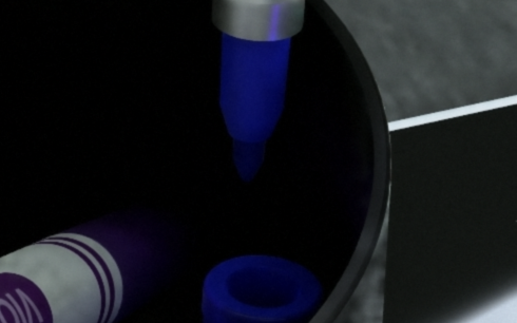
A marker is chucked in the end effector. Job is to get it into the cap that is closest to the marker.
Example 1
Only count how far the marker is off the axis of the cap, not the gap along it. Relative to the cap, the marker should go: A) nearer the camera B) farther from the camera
A
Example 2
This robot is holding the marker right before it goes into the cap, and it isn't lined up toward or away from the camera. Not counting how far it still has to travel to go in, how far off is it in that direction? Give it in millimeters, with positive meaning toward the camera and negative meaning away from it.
-1.0 mm
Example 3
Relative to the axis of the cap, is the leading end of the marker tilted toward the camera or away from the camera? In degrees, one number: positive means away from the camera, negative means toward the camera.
-1
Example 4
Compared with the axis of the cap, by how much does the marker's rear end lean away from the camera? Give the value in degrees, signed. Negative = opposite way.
+1
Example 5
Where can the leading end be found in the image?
[246, 179]
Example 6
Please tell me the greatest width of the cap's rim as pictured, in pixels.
71
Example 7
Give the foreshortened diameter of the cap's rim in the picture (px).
39
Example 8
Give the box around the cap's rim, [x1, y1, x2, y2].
[228, 266, 299, 306]
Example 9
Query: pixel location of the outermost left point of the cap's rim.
[227, 283]
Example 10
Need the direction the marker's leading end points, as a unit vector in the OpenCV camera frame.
[-0.09, 0.87, 0.48]
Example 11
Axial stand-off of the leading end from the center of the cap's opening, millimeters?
15.7 mm
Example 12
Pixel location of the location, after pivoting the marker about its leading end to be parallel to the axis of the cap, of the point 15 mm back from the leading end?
[254, 77]
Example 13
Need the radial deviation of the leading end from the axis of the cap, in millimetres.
3.6
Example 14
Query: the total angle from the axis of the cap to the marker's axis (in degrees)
1
